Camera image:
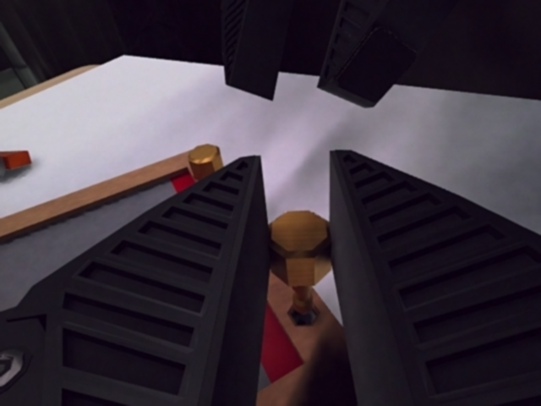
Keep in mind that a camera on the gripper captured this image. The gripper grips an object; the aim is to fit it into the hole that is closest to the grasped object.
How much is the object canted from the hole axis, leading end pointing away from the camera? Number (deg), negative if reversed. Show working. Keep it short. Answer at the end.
If it were straight, the object would be seen about 30° from end-on
It's seen about 30° from end-on
Its upper end leans 30 - 30 = 0°
Answer: 0
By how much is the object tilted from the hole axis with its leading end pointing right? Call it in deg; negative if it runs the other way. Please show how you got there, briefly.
Leading end at (303, 311)
30 mm back along its center line: (299, 247)
If it were straight, that would be at (297, 247)
The difference has a component of 2.4 px right
At about 4.08 px/mm, that's 2.4 / 4.08 = 0.6 mm
Its upper end leans asin(0.6 / 30) = 1° that way, so its leading end points left
Answer: -1
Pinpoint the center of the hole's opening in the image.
(303, 312)
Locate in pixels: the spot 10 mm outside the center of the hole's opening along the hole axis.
(301, 294)
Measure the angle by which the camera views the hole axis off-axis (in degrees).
30°
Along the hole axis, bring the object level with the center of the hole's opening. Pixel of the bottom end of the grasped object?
(303, 312)
